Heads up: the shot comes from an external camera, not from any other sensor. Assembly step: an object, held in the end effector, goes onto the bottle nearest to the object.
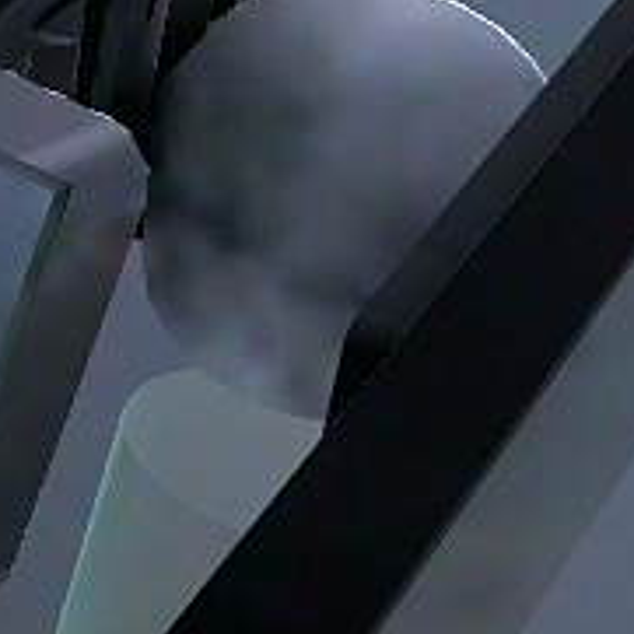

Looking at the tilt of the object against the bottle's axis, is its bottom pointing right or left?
Right

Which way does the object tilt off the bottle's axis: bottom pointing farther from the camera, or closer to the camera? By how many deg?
Farther, 26 degrees

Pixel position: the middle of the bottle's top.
(289,459)

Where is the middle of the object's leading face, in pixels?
(341,269)

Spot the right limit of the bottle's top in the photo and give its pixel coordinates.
(457,513)

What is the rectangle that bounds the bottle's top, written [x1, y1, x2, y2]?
[121, 366, 457, 558]

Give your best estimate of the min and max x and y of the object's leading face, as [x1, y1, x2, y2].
[139, 113, 542, 433]

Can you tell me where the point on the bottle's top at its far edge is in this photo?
(314,382)

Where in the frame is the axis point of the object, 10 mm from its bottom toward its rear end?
(356,168)

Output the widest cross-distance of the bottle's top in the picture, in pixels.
347 px

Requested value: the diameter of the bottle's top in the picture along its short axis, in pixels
165 px

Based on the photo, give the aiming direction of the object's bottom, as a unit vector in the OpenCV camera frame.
[-0.03, 0.58, 0.81]

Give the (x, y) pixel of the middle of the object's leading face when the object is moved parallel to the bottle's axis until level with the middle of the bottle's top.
(281,453)

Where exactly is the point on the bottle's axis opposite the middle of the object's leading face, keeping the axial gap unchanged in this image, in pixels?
(349,275)
